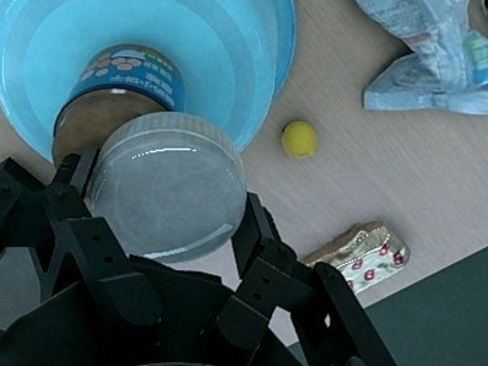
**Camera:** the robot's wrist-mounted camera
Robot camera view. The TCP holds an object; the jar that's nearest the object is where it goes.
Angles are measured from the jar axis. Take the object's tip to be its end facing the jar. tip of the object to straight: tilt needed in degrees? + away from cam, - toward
-5°
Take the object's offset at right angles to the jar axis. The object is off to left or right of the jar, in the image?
Right
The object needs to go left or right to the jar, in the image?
Left
